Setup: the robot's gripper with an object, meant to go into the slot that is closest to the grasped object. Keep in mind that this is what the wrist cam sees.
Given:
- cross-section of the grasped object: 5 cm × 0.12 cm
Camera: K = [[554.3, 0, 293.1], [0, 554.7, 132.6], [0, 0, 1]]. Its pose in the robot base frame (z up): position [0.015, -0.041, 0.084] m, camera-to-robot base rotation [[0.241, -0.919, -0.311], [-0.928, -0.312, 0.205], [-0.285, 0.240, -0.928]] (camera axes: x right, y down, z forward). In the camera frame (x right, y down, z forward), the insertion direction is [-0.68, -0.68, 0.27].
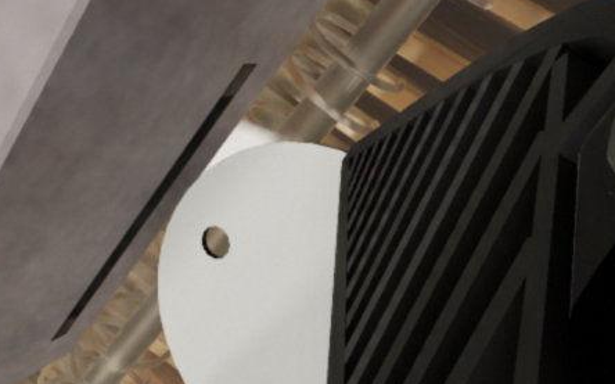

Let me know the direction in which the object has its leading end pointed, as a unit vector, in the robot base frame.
[0.25, 0.95, -0.21]
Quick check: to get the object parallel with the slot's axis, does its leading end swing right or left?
Right
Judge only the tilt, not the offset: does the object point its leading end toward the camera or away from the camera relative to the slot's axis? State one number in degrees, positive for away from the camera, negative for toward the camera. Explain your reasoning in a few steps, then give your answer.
Leading end at (178, 206)
20 mm back along its center line: (272, 289)
If it were straight, that would be at (262, 302)
The difference has a component of 1.2 px toward the camera
At about 0.76 px/mm, that's 1.2 / 0.76 = 1.6 mm
Its tail end leans asin(1.6 / 20) = 5° that way, so its leading end points away from the camera
So: 5
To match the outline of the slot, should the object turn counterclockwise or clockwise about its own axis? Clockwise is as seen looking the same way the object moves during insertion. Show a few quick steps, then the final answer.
Across its leading end, its midline runs from (156, 246) to (201, 164)
Matched to the slot, that would run from (157, 245) to (200, 164)
So it's rolled about 2° clockwise
So: Counterclockwise
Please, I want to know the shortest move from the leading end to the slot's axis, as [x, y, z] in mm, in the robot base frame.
[-3.9, 2.4, 3.2]
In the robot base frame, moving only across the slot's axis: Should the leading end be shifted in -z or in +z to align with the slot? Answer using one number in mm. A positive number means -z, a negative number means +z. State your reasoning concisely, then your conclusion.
Move right ≈ -5.6 mm, along [0.67, -0.43, -0.61]
Move away from the camera ≈ 0.2 mm, along [-0.64, 0.08, -0.76]
z: -5.6 × -0.61 + 0.2 × -0.76 = 3.3 mm
So: -3.3
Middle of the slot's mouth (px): (141, 219)
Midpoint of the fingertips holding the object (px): (330, 345)
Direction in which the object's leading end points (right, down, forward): [-0.76, -0.57, 0.31]
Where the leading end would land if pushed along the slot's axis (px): (168, 195)
